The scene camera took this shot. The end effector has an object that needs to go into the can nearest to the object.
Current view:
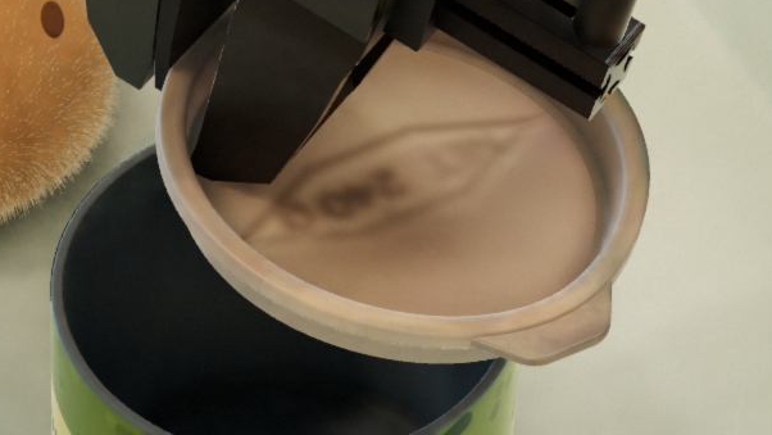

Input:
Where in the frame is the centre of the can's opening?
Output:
[288, 285]

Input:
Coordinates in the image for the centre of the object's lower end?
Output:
[395, 197]

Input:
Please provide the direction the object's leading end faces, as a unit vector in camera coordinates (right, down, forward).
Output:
[-0.19, 0.71, 0.68]

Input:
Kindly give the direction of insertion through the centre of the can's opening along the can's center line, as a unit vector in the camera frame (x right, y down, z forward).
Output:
[-0.07, 0.70, 0.72]

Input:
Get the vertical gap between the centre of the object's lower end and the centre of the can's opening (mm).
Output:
22.7 mm

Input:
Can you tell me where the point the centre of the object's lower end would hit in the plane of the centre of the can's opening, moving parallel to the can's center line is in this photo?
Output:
[387, 313]

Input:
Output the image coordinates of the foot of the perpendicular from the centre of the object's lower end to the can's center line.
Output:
[293, 169]

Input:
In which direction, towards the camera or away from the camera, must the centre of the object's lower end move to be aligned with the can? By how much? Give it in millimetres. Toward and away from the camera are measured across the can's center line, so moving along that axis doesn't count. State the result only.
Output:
Away, 4.0 mm

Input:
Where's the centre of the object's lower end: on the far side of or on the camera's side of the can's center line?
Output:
Camera's side

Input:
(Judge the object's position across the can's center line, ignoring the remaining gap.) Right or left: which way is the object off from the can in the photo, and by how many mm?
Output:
Right, 13.4 mm

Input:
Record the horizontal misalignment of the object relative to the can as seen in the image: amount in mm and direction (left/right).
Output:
13.4 mm right

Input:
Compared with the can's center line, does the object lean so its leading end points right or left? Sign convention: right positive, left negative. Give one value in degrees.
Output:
-7

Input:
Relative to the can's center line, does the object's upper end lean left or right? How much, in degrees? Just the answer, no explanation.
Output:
Right, 7°

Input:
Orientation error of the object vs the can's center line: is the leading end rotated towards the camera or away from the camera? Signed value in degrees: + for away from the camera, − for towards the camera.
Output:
-2
